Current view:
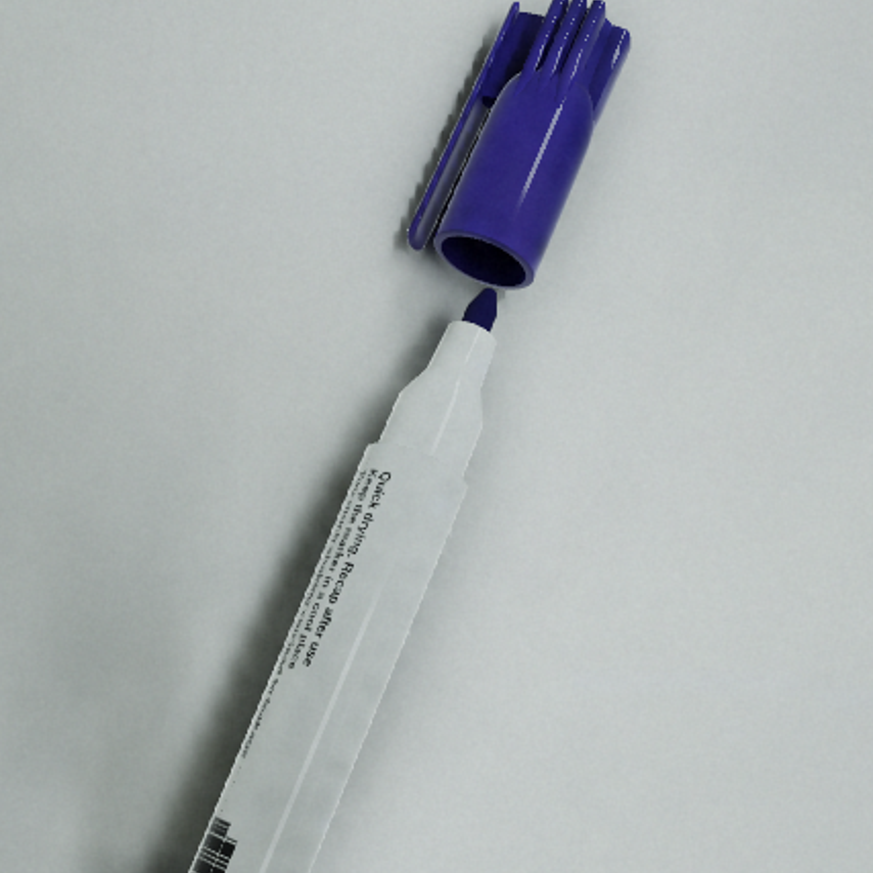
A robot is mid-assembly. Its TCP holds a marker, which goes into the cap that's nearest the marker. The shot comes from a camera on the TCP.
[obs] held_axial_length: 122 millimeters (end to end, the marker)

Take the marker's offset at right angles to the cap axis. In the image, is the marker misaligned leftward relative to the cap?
No
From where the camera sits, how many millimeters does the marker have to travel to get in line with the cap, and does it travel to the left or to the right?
2.6 mm, to the left
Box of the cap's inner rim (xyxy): [441, 235, 526, 286]
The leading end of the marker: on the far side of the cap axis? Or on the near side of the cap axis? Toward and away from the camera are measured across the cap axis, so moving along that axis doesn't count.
Near side
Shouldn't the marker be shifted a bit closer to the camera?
No
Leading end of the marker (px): (491, 288)
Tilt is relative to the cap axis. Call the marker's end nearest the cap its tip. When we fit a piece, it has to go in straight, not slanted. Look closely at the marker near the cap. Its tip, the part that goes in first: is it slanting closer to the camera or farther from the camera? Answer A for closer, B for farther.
B
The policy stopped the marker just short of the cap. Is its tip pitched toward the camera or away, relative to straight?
Its tip is pitched away from the camera.
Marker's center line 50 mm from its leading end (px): (357, 610)
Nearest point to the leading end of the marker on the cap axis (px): (470, 291)
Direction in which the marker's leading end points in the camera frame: [0.38, -0.92, 0.13]
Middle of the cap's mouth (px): (483, 261)
